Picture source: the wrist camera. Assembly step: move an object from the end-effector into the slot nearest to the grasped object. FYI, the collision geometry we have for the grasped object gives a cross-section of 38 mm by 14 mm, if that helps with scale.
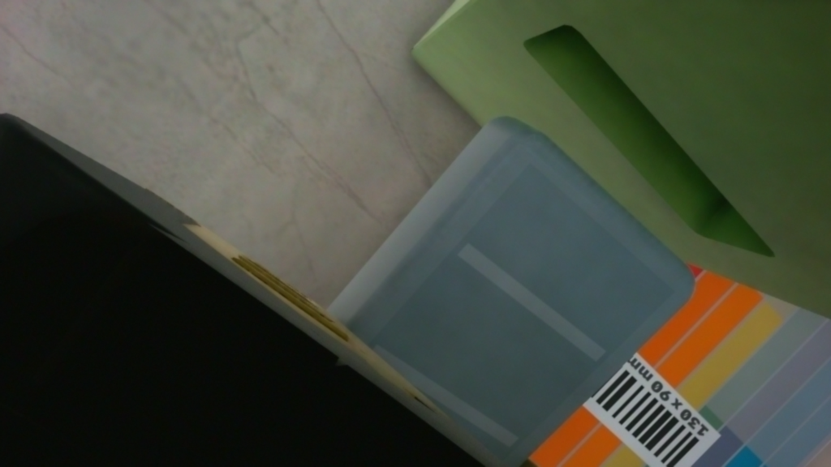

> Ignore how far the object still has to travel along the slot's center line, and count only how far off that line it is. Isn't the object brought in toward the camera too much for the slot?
No
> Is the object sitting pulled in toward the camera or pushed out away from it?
Pushed out away from the camera, 7.4 mm.
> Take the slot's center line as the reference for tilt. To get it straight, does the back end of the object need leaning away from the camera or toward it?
Toward the camera
